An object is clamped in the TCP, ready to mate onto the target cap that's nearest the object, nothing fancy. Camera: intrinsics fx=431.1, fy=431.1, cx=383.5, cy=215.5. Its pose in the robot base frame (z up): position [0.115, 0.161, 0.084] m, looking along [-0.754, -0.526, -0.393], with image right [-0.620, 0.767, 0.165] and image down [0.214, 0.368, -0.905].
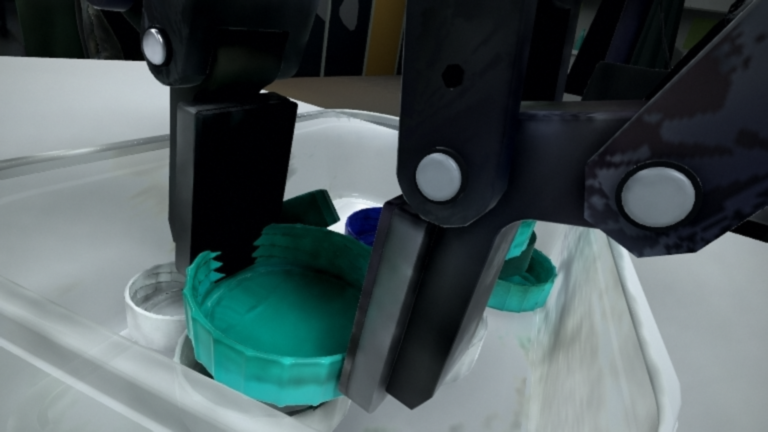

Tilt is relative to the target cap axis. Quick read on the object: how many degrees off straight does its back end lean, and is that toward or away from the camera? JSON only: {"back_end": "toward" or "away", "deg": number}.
{"back_end": "toward", "deg": 6}
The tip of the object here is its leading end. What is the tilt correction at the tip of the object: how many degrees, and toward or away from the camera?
6° toward the camera
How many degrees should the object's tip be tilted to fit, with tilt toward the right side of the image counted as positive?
3°
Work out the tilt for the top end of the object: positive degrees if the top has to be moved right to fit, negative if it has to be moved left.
-3°
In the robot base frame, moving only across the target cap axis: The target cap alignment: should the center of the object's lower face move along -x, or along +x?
-x
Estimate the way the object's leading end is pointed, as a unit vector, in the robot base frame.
[-0.03, -0.10, -0.99]
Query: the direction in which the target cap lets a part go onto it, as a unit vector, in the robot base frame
[0.00, 0.00, -1.00]
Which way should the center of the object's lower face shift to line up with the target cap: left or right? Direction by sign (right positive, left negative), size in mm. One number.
-4.1
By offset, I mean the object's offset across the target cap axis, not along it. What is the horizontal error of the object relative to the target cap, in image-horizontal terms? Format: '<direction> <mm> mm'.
right 4.1 mm
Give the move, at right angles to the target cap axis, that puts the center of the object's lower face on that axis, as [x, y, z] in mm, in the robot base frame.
[-1.1, -7.2, 0.0]
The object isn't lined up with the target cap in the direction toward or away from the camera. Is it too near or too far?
Too near
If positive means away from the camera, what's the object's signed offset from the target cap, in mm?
-6.1 mm
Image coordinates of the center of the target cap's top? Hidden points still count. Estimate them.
(273, 344)
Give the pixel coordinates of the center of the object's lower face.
(294, 324)
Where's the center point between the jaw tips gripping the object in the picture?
(295, 313)
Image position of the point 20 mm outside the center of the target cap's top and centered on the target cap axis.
(279, 268)
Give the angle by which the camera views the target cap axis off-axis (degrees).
49
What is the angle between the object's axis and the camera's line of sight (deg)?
46
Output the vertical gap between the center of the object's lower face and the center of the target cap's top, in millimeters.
10.5
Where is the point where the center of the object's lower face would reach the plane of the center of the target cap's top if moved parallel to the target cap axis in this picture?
(290, 364)
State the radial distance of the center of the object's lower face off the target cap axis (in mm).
7.3
